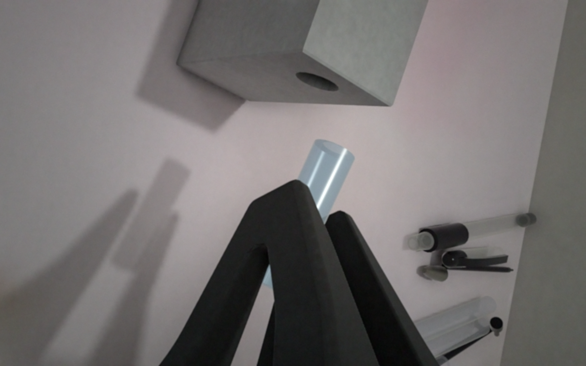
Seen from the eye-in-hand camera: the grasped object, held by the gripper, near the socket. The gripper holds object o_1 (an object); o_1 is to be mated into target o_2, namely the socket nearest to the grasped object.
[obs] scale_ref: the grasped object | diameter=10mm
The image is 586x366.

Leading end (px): [335, 148]
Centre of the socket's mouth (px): [317, 81]
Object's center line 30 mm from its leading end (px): [278, 271]
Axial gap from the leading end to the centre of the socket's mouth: 14 mm
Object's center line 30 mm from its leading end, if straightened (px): [291, 275]
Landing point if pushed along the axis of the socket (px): [354, 91]
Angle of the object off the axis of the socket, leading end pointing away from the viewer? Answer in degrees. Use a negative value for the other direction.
8
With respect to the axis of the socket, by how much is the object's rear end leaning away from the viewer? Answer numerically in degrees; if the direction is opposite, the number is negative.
-8
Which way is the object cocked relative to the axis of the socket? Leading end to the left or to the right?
Right
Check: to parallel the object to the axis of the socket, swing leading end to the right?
No
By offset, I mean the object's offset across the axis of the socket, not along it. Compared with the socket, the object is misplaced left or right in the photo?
Right
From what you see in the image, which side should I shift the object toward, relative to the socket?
The left
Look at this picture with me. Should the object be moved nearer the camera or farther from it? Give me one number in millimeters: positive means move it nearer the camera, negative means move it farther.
-3 mm
